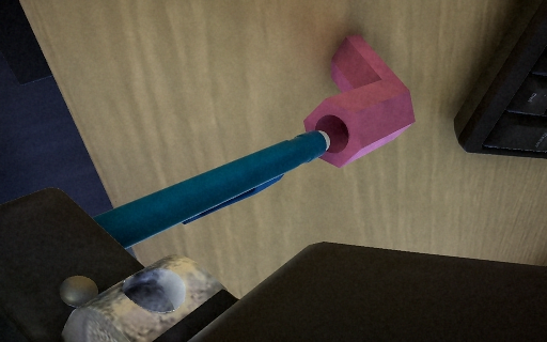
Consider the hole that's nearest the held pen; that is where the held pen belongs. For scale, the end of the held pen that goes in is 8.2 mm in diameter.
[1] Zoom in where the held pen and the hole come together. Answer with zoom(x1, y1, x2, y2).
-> zoom(230, 80, 350, 200)
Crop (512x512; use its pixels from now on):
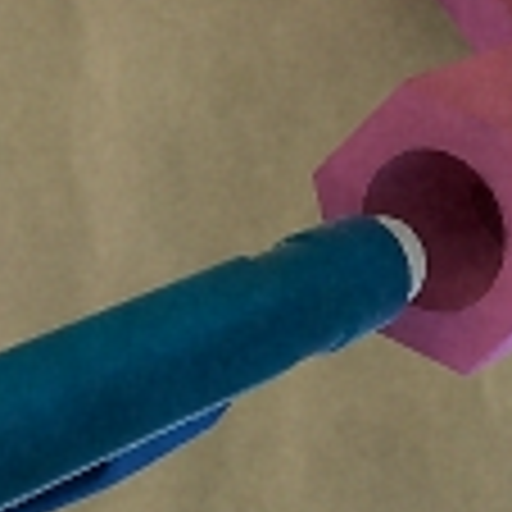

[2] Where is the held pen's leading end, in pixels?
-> (391, 258)

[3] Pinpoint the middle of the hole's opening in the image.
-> (432, 231)

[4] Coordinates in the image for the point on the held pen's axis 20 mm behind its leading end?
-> (224, 331)

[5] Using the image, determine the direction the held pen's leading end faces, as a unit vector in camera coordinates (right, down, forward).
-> [0.59, -0.27, 0.76]

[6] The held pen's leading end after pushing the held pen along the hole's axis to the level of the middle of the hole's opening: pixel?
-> (407, 251)

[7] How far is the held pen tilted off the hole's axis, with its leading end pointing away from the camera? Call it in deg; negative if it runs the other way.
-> 0

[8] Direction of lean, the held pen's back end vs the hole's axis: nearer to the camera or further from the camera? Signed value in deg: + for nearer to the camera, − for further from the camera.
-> 0

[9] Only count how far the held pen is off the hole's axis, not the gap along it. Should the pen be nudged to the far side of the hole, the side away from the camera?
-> No

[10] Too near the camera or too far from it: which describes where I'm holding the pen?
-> Too far from it.

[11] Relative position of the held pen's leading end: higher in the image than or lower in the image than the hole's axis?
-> Lower

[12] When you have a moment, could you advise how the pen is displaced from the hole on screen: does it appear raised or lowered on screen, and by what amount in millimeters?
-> Lowered, 0.6 mm

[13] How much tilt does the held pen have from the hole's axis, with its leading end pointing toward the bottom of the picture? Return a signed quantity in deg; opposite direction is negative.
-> 0
